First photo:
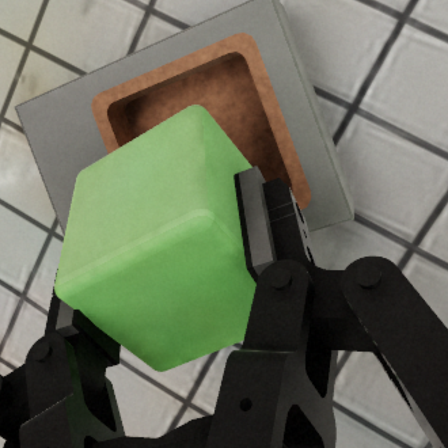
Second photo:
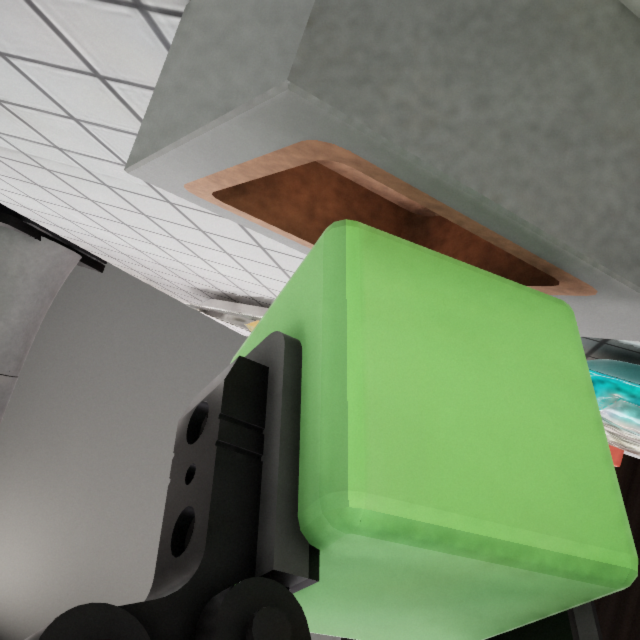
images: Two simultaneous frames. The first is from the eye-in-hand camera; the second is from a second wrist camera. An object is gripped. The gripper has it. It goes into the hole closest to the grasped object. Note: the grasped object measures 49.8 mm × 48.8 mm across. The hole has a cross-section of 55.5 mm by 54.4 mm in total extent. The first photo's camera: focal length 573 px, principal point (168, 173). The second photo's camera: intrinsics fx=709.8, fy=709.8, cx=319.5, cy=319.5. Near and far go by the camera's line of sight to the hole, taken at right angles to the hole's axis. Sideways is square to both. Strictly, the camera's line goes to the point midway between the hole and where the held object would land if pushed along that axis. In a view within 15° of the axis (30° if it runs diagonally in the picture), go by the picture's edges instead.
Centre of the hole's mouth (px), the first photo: (196, 149)
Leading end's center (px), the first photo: (177, 183)
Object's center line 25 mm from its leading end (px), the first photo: (178, 238)
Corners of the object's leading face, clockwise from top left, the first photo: (76, 171), (198, 98), (276, 195), (161, 252)
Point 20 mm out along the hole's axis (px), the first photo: (180, 155)
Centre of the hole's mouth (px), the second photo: (374, 237)
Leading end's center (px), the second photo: (391, 330)
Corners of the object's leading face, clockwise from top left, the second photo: (337, 207), (573, 298), (427, 415), (229, 358)
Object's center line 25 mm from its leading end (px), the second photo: (397, 447)
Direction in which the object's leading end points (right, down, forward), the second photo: [0.02, -0.79, 0.61]
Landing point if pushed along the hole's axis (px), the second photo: (418, 244)
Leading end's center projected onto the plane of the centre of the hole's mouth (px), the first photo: (191, 175)
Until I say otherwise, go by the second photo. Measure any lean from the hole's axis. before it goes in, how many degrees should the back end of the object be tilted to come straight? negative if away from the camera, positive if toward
-31°
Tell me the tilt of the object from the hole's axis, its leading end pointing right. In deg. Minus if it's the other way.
-16
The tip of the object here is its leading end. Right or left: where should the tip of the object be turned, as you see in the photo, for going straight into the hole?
right
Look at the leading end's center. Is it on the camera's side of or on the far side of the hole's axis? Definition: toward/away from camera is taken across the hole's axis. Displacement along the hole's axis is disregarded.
Camera's side
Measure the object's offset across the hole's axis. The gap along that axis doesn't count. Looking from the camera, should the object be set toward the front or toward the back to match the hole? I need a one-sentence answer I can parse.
It should be set toward the back.
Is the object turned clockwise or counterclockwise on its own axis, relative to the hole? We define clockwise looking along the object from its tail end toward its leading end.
Counterclockwise
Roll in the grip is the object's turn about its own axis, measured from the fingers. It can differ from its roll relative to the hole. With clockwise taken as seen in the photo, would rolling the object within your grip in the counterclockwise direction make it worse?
Yes
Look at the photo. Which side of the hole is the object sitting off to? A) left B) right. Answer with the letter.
B
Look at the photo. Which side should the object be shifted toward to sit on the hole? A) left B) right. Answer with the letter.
A
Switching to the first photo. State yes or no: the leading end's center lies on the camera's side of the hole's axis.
No
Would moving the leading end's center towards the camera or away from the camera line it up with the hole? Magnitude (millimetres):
5.9 mm towards
